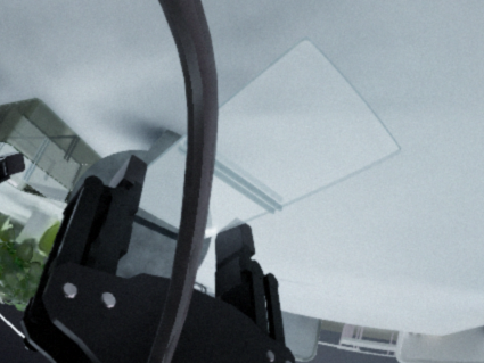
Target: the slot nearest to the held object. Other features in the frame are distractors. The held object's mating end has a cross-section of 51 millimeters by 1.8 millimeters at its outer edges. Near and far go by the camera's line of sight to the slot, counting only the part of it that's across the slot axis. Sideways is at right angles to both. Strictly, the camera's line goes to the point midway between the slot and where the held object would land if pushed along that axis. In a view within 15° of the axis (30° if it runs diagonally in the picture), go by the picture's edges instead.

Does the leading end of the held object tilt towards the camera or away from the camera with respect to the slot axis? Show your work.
Leading end at (160, 217)
50 mm back along its center line: (226, 181)
If it were straight, that would be at (200, 196)
The difference has a component of 31.8 px away from the camera
At about 2.35 px/mm, that's 31.8 / 2.35 = 13.5 mm
Its tail end leans asin(13.5 / 50) = 16° that way, so its leading end points towards the camera
Final answer: towards

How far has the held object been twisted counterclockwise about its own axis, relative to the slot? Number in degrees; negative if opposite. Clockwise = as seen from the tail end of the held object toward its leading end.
-1

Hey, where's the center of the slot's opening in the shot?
(142, 222)

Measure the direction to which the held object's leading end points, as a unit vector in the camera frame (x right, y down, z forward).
[-0.54, 0.39, 0.75]

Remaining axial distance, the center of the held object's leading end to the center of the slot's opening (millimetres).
Can't tell exactly at this size: about 22 to 42 mm. A closer look would settle it.

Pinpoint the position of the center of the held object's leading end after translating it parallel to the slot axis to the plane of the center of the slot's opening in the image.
(144, 225)

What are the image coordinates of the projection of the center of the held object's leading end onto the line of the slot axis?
(158, 212)
